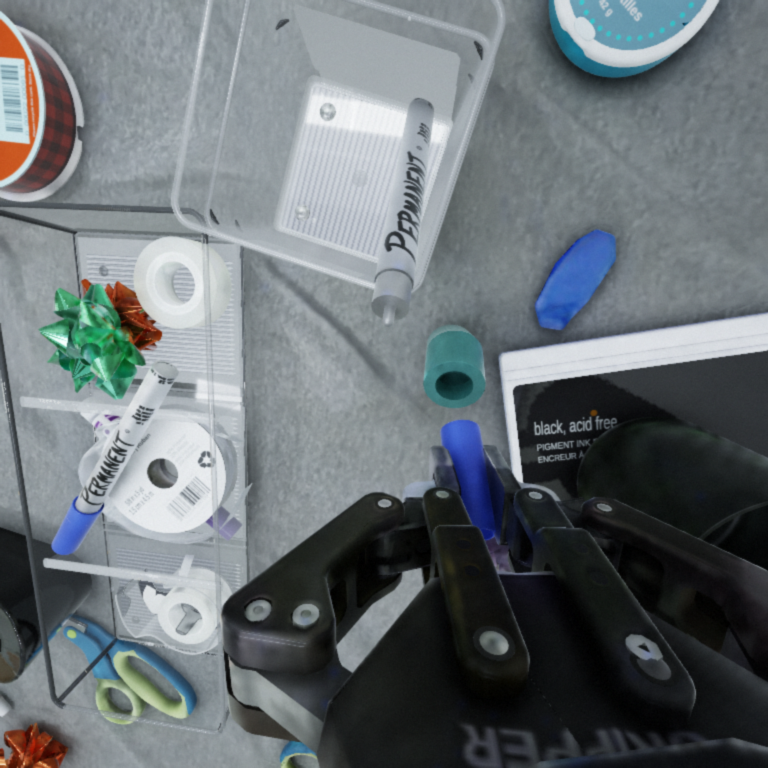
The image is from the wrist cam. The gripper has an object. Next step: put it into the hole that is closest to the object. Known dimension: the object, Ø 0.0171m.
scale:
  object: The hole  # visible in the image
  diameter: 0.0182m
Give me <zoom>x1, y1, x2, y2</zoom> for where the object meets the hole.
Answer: <zoom>350, 340, 600, 590</zoom>
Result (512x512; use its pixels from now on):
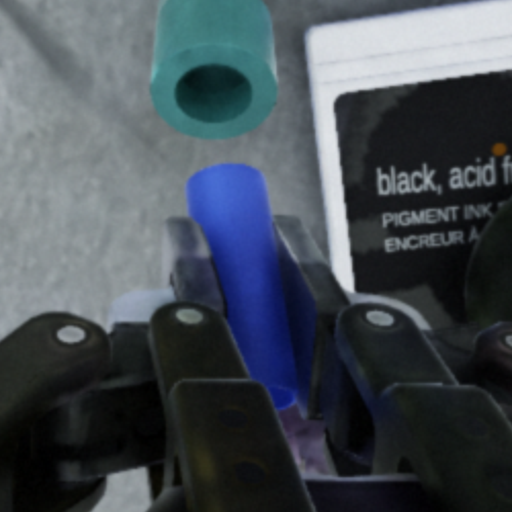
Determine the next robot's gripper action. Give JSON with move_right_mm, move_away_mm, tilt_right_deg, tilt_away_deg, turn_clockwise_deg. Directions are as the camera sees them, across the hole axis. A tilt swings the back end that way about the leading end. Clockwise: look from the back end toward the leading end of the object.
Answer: {"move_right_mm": -2.5, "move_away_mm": -1.5, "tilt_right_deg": -7, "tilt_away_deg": -11, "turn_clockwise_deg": 0}
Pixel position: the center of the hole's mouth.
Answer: (213, 94)
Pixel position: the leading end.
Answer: (225, 185)
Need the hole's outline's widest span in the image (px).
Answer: 78 px
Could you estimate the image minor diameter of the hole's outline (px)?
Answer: 59 px
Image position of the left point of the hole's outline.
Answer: (174, 94)
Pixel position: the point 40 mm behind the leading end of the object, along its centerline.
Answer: (253, 372)
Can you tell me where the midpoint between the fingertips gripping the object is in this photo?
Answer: (230, 261)
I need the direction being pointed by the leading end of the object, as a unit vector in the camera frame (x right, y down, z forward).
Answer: [-0.01, -0.77, 0.63]
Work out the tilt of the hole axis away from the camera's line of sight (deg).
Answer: 40 degrees
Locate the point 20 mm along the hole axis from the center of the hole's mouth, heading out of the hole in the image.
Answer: (213, 153)
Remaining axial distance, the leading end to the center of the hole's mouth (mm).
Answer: 28.1 mm
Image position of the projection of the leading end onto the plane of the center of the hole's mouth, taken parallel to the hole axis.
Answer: (223, 99)
